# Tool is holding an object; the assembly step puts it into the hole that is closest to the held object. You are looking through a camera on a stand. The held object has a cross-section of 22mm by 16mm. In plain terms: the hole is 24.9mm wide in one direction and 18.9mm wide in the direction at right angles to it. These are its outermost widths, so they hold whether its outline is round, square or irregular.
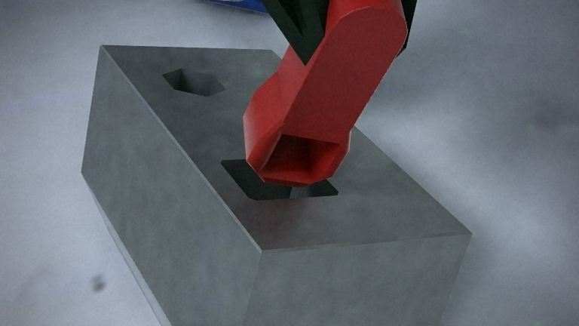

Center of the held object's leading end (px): [279, 162]
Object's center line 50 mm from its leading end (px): [360, 13]
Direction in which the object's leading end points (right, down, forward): [-0.34, 0.61, 0.71]
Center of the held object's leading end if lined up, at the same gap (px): [282, 166]
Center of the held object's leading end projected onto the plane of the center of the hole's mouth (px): [276, 173]
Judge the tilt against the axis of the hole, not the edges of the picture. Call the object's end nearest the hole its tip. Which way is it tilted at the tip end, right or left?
left
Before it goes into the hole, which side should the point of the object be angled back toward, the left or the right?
It should be angled back toward the right.
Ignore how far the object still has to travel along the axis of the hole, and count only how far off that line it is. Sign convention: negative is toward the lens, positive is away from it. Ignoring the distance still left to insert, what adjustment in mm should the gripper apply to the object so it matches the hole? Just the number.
-2
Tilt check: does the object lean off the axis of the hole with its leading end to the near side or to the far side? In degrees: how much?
Far side, 20°
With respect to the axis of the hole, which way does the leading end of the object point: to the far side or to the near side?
Far side
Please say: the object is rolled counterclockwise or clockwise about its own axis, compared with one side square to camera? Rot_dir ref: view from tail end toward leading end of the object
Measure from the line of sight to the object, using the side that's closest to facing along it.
Counterclockwise
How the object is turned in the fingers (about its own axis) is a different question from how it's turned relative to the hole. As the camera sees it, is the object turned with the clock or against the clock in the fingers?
with
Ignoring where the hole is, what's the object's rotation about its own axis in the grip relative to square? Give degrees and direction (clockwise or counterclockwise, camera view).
11° clockwise
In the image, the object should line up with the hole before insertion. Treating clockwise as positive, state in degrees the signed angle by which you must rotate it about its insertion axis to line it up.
-16°
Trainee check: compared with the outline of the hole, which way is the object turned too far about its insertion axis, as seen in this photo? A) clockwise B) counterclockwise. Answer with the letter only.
A
